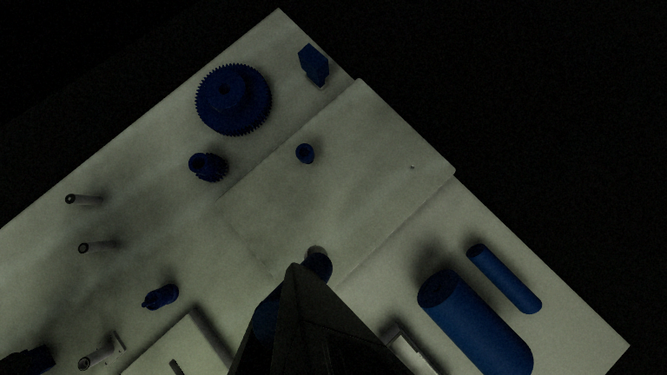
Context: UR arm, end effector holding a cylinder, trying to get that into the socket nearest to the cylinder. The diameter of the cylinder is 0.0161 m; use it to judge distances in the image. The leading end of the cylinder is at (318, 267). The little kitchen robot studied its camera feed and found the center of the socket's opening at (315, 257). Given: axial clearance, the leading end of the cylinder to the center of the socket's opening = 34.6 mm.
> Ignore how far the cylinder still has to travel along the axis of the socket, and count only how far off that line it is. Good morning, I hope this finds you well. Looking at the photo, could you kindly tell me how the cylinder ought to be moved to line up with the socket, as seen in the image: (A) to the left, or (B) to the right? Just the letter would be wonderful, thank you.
A
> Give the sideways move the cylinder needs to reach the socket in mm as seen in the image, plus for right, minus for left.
-5.5 mm
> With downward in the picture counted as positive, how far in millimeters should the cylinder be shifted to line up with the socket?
+1.4 mm
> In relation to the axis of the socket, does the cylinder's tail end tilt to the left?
yes
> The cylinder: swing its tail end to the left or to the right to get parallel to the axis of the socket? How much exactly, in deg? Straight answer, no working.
9 deg right
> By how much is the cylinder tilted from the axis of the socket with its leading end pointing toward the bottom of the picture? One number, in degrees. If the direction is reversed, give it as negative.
-8
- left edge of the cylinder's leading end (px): (304, 266)
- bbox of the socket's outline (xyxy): [304, 245, 327, 269]
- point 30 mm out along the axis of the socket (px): (309, 267)
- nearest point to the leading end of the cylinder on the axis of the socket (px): (308, 269)
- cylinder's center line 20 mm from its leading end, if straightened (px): (313, 277)
